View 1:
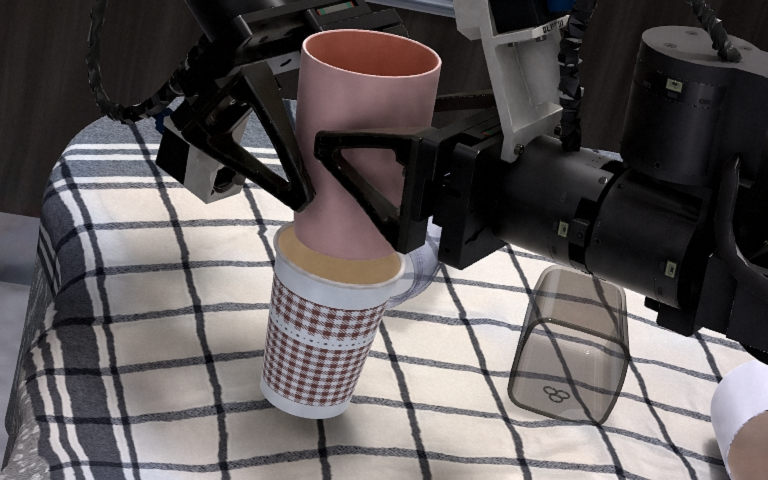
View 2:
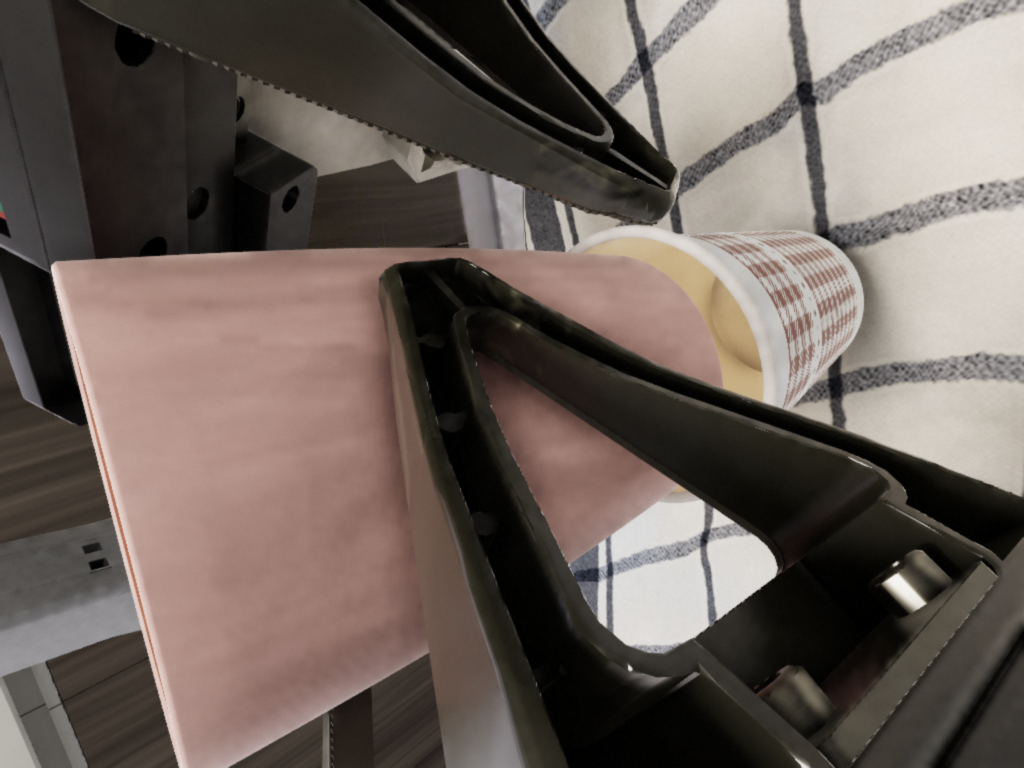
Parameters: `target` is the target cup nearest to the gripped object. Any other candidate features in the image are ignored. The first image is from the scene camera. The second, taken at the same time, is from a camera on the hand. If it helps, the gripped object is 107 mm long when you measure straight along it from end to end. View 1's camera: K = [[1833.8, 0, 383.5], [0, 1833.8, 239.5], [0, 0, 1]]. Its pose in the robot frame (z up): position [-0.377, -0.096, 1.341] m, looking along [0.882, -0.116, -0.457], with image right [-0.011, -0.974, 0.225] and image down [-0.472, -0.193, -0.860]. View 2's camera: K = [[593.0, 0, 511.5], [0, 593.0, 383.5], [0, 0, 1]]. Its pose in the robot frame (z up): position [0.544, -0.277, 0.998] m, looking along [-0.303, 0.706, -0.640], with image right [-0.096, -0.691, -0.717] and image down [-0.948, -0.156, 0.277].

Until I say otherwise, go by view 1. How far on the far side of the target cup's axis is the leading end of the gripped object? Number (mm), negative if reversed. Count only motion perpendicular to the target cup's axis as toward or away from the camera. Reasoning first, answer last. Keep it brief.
View 1: leading end at (347, 238), target cup at (340, 250)
View 2: leading end at (622, 376), target cup at (632, 372)
Let g be the gap along the axis, d the offset away from view 1's camera, and s the offset to the right in view 1
s ≈ 2.2 mm
In view 1 it looks 7.4 mm out along the axis: 0.88 g + 0.47 d = 7.4
In view 2 it looks -0.1 mm across the axis (down is positive): -0.83 d + 0.56 s = -0.1
Solving: g = 7.6 mm, d = 1.6 mm
=> +1.6
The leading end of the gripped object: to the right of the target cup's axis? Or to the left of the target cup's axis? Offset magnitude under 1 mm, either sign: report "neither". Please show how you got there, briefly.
Leading end at (347, 238), target cup at (340, 250)
Gap along the axis ≈ 7.5 mm
Pushed straight in, it lands at (344, 250)
Its miss has a component of 4.0 px right
Scale that way ≈ 1.84 px/mm
Offset = 4.0 / 1.84 = 2.2 mm
=> Right
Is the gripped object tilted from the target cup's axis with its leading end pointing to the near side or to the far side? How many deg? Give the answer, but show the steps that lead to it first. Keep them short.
If it were straight, the gripped object would be seen about 63° from end-on
It's seen about 66° from end-on
Its rear end leans 66 - 63 = 3° to the far side, so its leading end points to the near side
=> 3 degrees to the near side
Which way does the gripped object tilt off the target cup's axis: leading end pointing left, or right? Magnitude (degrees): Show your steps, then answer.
Leading end at (347, 238)
50 mm back along its center line: (358, 153)
If it were straight, that would be at (367, 156)
The difference has a component of 9.8 px left
At about 1.89 px/mm, that's 9.8 / 1.89 = 5.2 mm
Its rear end leans asin(5.2 / 50) = 6° that way, so its leading end points right
=> 6 degrees right
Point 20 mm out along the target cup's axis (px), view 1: (348, 218)
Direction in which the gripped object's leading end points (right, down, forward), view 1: [-0.13, 0.90, 0.41]
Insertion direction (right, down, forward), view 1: [-0.22, 0.86, 0.46]
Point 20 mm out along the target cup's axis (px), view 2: (582, 394)
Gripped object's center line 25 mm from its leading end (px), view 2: (546, 397)
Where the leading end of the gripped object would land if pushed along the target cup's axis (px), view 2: (639, 368)
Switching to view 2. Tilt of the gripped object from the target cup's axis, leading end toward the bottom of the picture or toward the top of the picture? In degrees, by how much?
6 degrees down
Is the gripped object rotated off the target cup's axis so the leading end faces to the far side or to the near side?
Near side
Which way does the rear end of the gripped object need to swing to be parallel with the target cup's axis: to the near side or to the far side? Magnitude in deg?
3 degrees to the near side
